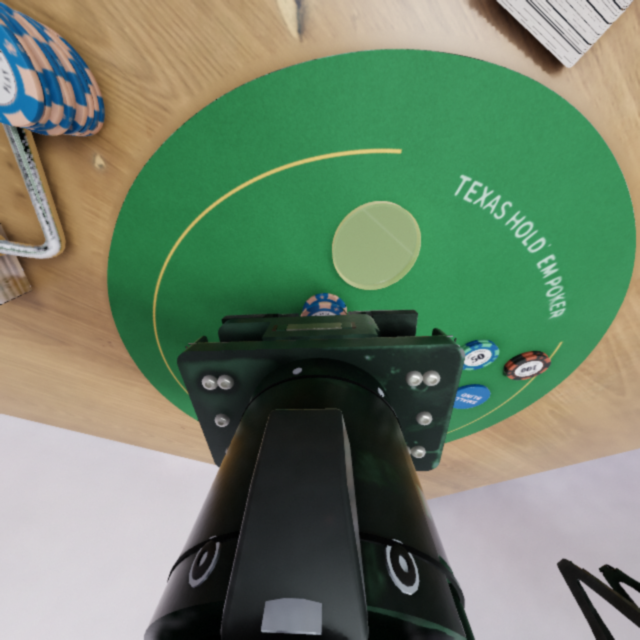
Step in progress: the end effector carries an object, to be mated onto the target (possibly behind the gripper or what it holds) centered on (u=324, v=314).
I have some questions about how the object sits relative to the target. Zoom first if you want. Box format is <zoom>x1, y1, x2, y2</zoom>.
<zoom>270, 270, 370, 370</zoom>
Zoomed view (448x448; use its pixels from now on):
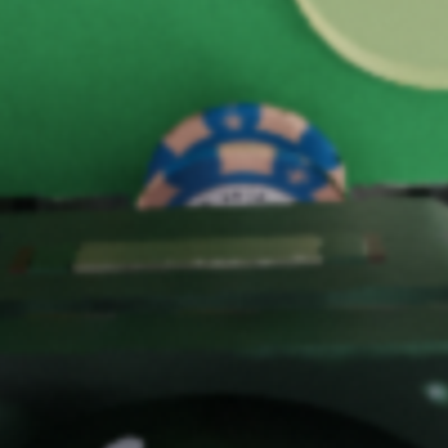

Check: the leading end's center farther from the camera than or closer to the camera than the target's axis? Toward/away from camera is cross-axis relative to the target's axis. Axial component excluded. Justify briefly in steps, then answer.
Leading end at [243, 225], target at [244, 197]
Gap along the axis ≈ 13.2 mm
Pushed straight on, it lands at [243, 183]
Its miss has a component of 13.4 px closer to the camera
Scale that way ≈ 4.13 px/mm
Offset = 13.4 / 4.13 = 3.2 mm
=> closer
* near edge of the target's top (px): [244, 109]
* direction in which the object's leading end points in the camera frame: [0.01, -0.70, 0.72]
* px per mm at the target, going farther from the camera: 4.1
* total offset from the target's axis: 3.3 mm
